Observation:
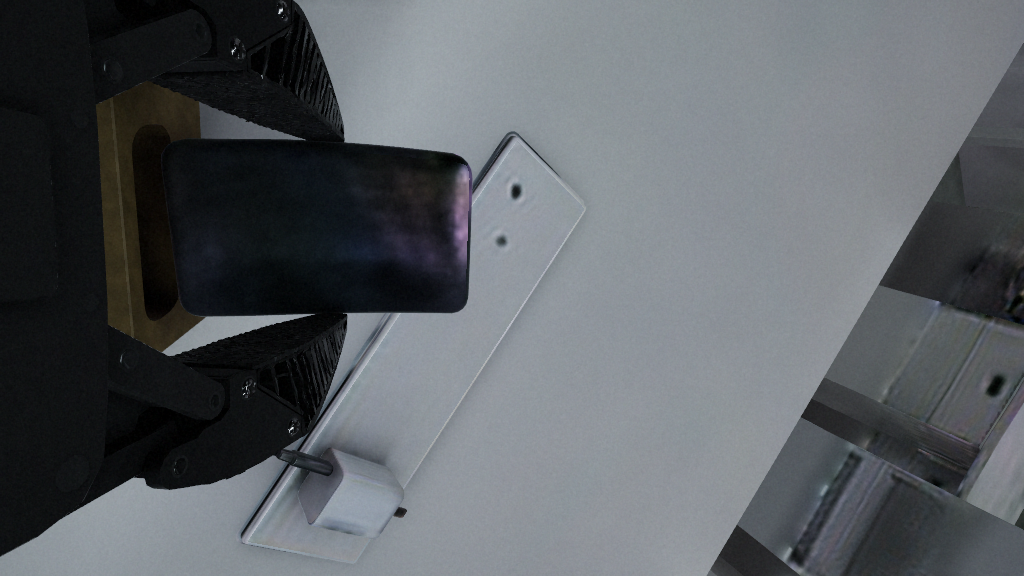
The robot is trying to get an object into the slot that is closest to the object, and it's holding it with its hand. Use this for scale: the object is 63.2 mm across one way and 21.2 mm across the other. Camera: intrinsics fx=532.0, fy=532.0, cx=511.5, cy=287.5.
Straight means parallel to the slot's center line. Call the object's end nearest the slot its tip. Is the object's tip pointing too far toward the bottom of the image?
Yes

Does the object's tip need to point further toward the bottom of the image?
No

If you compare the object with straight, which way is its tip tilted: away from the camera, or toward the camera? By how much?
Toward the camera, 3.2 degrees

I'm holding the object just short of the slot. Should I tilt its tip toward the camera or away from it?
Away from the camera.

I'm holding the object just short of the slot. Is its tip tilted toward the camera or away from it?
Toward the camera.
